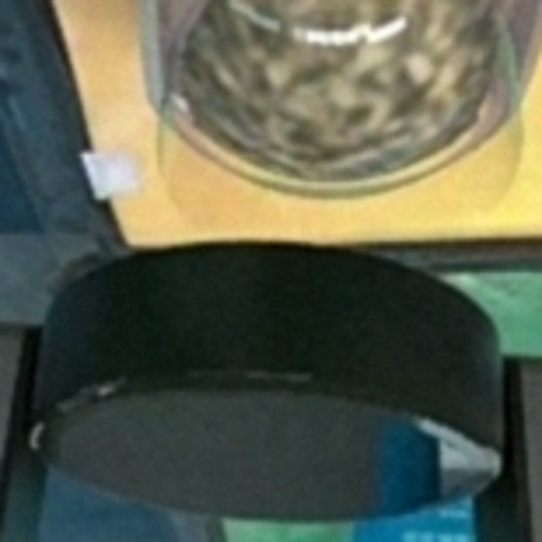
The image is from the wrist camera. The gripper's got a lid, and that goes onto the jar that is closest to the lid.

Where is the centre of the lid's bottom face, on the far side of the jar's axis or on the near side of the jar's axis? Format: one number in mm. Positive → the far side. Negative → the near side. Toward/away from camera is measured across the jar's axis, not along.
-0.7
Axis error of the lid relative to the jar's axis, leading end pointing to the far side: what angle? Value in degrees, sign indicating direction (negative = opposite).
-11
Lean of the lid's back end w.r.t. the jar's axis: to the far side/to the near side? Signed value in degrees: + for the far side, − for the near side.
11
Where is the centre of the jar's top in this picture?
[335, 117]
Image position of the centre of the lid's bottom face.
[268, 350]
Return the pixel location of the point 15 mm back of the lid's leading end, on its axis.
[262, 448]
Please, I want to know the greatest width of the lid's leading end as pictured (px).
456 px
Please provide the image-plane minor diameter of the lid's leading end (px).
186 px
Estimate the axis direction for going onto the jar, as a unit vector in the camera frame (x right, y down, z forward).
[0.07, -0.85, 0.52]
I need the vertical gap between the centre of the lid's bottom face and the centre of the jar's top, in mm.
48.9 mm
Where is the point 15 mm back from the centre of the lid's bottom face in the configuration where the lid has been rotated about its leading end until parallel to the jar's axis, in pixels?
[263, 440]
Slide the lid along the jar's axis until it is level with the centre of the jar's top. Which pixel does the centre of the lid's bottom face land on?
[281, 113]
